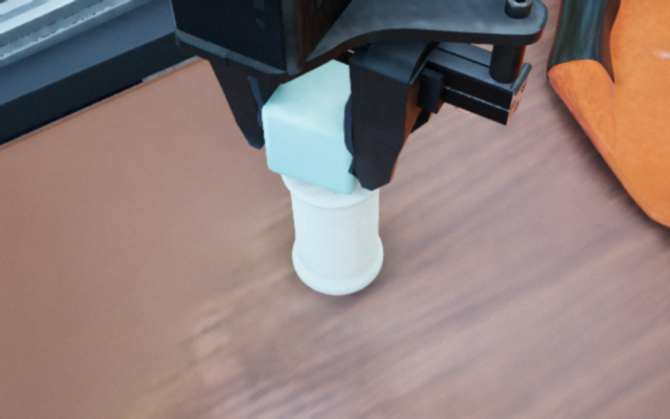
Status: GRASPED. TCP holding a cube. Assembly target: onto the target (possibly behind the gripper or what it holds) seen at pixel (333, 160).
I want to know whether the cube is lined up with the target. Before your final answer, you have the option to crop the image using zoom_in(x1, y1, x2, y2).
zoom_in(230, 40, 460, 270)
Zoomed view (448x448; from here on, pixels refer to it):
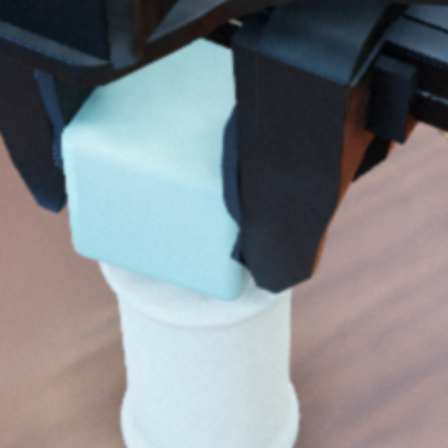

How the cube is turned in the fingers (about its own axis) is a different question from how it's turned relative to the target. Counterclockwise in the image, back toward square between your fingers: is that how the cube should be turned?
No

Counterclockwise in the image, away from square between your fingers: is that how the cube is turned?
Yes

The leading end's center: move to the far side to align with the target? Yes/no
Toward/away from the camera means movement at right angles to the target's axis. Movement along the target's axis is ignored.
No

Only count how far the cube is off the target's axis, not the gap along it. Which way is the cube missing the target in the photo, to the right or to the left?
It's missing it to the left.
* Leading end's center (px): (187, 218)
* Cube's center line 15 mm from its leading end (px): (185, 146)
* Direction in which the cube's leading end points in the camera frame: [0.01, 0.58, 0.81]
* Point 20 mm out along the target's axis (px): (197, 141)
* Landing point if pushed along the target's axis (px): (188, 227)
